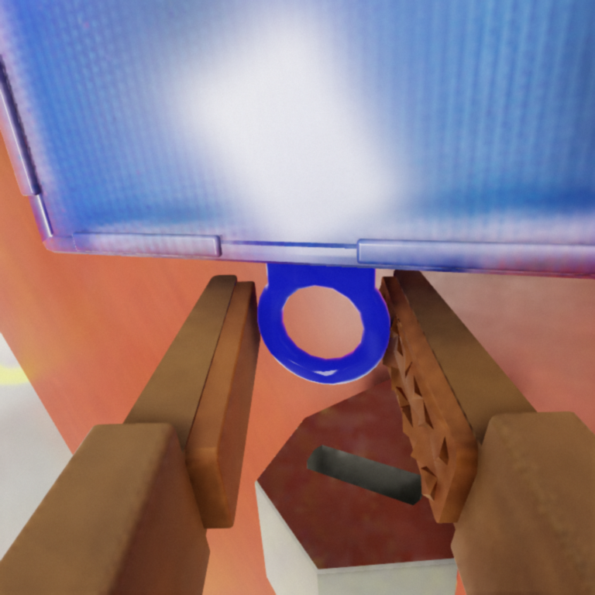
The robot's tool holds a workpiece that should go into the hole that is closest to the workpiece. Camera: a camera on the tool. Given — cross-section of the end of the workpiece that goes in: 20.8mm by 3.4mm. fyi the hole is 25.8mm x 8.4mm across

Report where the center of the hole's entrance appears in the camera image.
(363, 471)
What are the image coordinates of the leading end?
(322, 381)
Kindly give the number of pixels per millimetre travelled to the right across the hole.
4.6
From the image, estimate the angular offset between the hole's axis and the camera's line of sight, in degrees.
46 degrees
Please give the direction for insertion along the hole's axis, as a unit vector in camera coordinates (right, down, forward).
[0.06, 0.94, 0.33]
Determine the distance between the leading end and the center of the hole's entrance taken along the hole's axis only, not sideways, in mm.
31.3 mm
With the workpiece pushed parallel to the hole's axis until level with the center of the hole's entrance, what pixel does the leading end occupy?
(329, 522)
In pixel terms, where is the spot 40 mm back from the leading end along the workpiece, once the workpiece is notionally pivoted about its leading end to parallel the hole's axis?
(310, 112)
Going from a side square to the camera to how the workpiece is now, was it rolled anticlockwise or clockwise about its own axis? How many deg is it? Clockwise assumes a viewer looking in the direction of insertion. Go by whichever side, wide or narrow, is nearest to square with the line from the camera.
Clockwise, 16 degrees
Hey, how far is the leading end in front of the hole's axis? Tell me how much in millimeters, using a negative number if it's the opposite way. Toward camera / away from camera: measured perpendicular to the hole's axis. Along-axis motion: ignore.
13.0
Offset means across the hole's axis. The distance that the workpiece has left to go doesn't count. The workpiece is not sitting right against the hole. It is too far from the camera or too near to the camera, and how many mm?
Too near to the camera, by 13.0 mm.
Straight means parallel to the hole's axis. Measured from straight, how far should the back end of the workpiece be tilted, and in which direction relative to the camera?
3°, away from the camera
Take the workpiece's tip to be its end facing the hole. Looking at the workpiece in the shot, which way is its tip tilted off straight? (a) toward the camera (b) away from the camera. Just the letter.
b
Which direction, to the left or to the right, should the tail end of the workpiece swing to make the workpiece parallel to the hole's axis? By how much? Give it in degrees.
Left, 1 degree
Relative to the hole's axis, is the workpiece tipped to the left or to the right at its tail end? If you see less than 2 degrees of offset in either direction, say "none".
none
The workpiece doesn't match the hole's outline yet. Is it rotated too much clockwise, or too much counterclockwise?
It's rotated too much counterclockwise.
